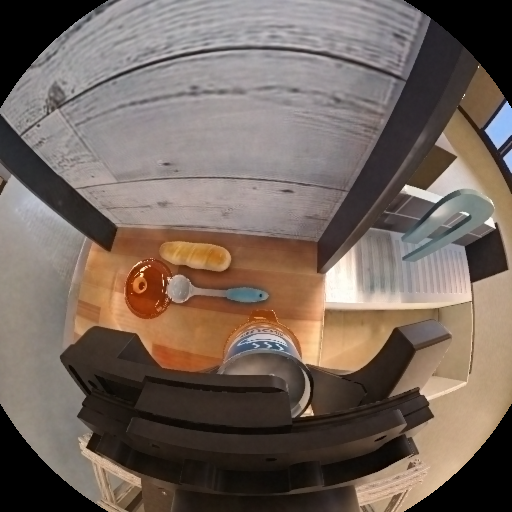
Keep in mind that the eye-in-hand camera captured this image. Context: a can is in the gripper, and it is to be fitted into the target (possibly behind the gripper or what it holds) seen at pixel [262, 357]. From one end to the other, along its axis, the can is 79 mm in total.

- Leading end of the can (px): (262, 353)
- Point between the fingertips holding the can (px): (261, 370)
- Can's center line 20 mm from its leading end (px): (262, 361)
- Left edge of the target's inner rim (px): (224, 356)
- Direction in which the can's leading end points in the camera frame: [0.02, 0.11, 0.99]

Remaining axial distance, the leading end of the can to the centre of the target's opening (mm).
Can't tell exactly when looking along the axis: about 0 to 21 mm. A look from the side would settle it.
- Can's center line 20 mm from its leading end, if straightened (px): (262, 356)
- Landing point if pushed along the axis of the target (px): (262, 352)

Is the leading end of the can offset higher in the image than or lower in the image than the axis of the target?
Higher

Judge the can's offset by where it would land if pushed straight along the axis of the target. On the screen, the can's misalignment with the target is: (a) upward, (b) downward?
(a) upward

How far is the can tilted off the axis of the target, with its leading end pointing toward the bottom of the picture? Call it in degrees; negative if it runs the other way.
-12.3

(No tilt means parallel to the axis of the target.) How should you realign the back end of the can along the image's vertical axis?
Tilt it up

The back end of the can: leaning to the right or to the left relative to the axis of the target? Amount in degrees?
0.2° right

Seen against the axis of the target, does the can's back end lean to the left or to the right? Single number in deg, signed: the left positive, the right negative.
-0.2
